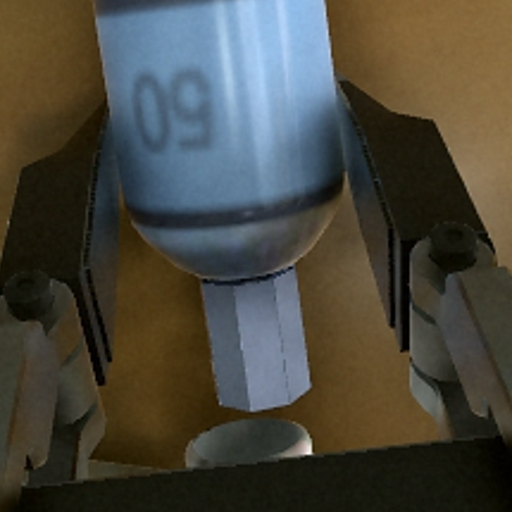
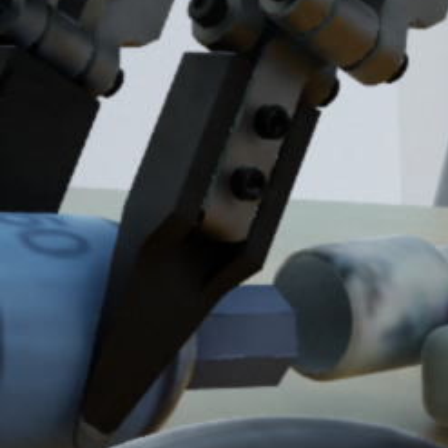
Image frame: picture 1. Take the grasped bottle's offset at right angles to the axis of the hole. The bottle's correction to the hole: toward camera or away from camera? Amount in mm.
Toward camera, 3 mm.
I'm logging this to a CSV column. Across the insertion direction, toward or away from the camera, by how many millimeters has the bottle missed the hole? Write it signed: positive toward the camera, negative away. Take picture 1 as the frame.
-3
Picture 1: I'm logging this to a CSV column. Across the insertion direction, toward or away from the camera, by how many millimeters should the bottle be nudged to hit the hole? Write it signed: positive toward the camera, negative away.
3
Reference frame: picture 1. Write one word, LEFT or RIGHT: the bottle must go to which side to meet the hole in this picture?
LEFT
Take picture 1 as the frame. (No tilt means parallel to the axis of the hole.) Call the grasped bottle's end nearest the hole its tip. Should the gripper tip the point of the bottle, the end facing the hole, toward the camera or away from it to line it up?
Toward the camera
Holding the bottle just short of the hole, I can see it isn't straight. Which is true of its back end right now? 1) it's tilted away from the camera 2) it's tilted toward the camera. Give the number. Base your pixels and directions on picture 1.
2
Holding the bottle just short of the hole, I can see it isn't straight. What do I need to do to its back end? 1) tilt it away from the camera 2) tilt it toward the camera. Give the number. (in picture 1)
1
